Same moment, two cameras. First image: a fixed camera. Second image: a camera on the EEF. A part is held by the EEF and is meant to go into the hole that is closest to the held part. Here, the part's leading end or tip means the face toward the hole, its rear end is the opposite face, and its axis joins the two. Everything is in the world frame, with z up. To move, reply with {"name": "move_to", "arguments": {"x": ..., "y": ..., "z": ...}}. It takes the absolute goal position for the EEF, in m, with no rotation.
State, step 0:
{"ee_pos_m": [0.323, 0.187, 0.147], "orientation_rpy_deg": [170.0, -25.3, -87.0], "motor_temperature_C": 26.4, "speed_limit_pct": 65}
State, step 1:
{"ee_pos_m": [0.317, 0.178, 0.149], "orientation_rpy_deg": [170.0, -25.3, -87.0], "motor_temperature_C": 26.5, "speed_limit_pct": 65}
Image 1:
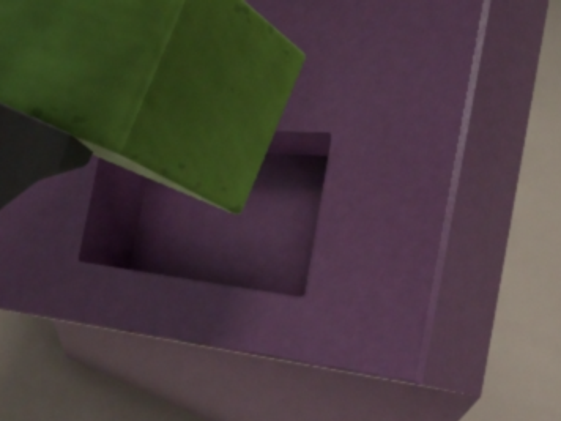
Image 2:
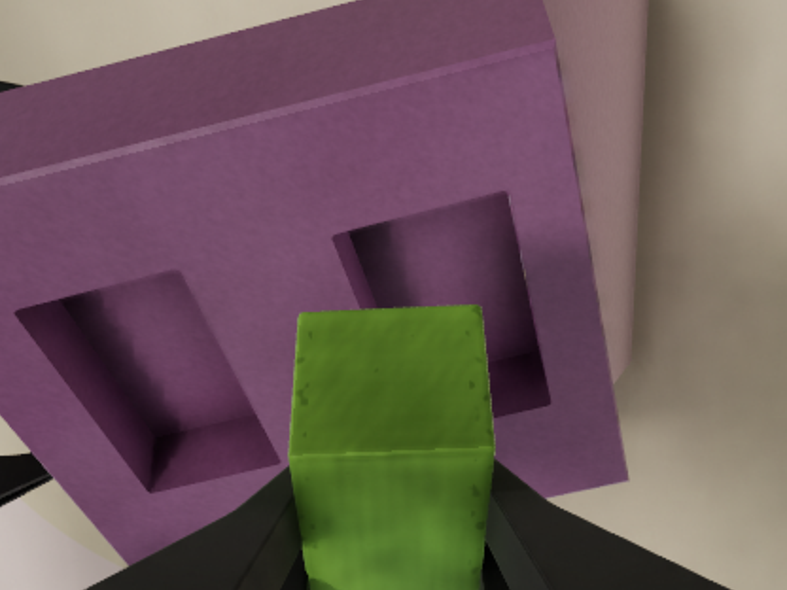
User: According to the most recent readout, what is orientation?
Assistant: [170.0, -25.3, -87.0]

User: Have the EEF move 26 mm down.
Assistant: {"name": "move_to", "arguments": {"x": 0.317, "y": 0.178, "z": 0.123}}
